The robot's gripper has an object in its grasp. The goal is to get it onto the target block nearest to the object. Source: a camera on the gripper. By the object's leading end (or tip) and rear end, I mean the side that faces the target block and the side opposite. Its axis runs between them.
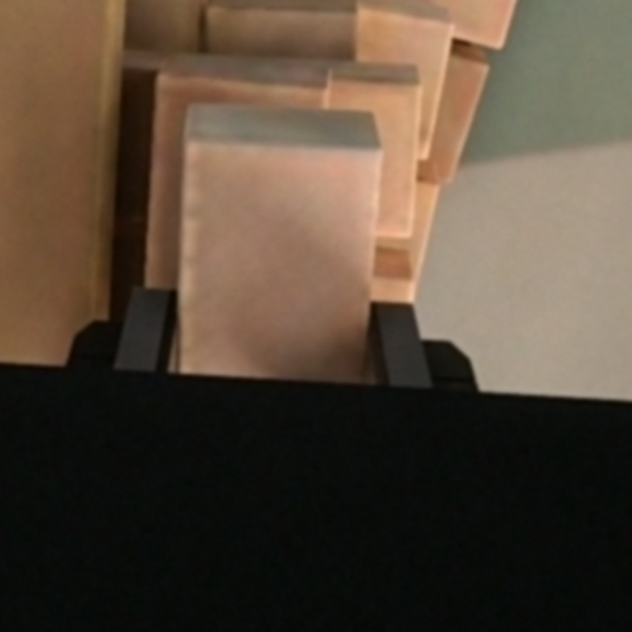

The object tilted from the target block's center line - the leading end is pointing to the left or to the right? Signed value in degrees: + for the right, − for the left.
-5
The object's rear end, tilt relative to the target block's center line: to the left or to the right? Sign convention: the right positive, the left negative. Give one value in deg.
5
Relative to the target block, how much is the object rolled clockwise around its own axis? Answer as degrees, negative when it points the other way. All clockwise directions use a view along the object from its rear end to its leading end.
-1
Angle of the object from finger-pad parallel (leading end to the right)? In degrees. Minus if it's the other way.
0
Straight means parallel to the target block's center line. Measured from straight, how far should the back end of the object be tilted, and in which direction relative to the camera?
5°, toward the camera
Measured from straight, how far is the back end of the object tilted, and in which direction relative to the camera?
5°, away from the camera
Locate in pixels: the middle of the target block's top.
(224, 325)
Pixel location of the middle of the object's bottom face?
(267, 356)
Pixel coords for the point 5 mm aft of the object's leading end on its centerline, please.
(267, 373)
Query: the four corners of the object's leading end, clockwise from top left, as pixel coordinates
(188, 100), (375, 109), (337, 584), (171, 573)
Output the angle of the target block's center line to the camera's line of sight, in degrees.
22°
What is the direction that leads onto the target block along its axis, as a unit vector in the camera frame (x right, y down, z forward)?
[0.14, -0.24, 0.96]
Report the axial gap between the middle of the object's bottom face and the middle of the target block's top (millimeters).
10.3 mm
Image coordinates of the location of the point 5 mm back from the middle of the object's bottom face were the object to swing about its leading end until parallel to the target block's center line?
(264, 370)
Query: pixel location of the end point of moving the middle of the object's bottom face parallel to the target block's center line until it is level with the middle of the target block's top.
(271, 328)
